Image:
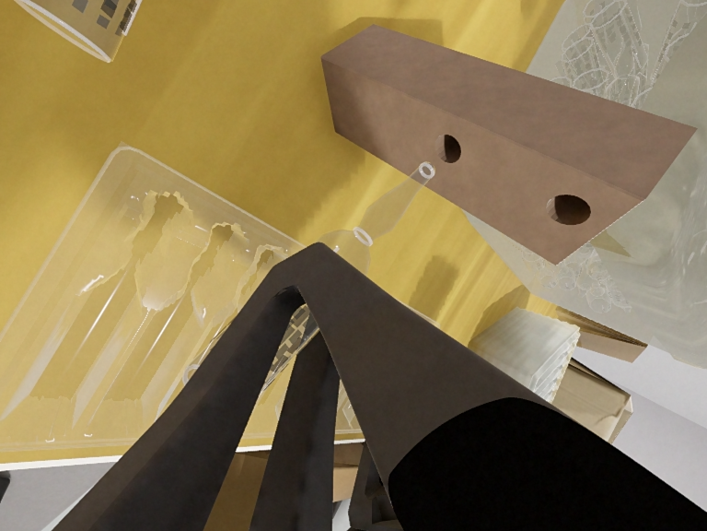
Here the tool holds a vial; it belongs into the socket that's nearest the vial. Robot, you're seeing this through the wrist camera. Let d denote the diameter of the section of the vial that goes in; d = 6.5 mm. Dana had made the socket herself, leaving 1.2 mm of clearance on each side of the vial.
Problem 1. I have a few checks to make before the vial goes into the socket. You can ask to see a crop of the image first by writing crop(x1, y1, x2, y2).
crop(340, 100, 490, 250)
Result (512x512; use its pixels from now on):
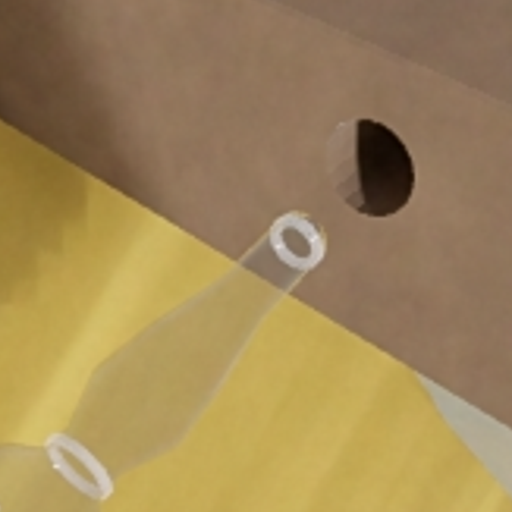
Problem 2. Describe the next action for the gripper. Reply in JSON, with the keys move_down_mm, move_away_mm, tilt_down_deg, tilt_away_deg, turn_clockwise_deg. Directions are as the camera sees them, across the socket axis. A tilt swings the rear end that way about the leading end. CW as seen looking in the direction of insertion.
{"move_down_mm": -0.5, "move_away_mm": -3.9, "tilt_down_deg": -4, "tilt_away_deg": -1, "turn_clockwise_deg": 0}
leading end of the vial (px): [316, 221]
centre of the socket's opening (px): [368, 169]
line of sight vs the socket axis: 46 degrees
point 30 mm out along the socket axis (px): [125, 380]
